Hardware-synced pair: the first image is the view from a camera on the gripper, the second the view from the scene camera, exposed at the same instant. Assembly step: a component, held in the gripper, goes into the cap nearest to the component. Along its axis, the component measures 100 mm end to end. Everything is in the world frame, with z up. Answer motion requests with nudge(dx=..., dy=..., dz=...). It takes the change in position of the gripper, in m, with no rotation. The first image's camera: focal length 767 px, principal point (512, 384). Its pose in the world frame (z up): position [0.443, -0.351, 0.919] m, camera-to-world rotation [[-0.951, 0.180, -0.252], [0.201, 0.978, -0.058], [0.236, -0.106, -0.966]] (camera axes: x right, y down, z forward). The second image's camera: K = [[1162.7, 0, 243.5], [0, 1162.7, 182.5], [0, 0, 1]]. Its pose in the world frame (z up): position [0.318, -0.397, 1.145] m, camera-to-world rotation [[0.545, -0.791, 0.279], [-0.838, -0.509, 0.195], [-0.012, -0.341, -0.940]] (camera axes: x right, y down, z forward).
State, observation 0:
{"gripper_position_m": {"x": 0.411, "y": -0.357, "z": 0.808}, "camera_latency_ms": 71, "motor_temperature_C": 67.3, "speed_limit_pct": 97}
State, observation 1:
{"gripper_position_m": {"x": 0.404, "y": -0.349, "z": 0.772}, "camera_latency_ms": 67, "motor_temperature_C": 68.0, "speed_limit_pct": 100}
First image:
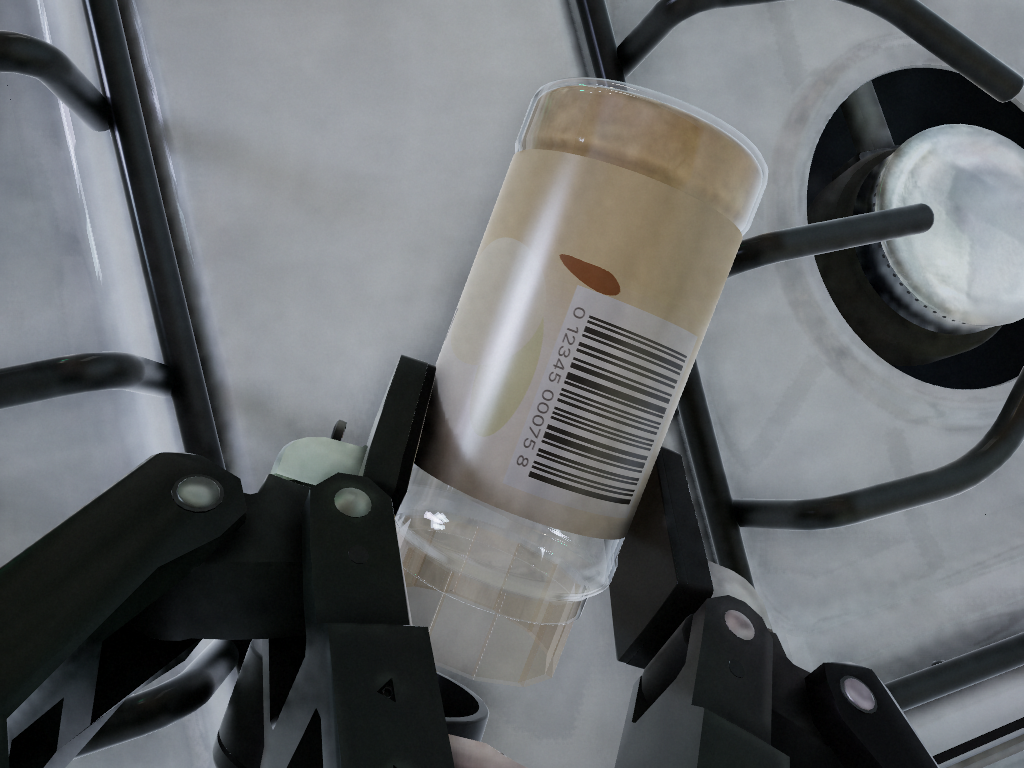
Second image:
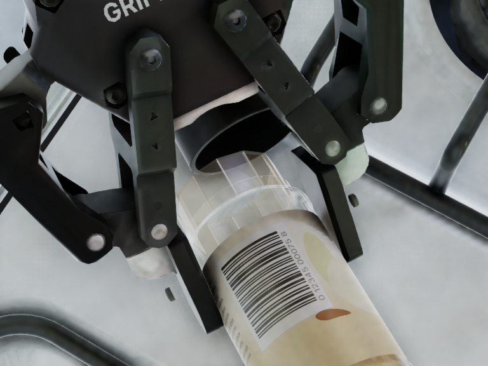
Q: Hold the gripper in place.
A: nudge(dx=0.000, dy=0.000, dz=0.000)

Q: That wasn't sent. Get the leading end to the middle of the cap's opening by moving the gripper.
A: nudge(dx=0.018, dy=0.002, dz=0.005)

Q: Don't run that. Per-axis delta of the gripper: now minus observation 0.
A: {"x": -0.007, "y": 0.008, "z": -0.036}
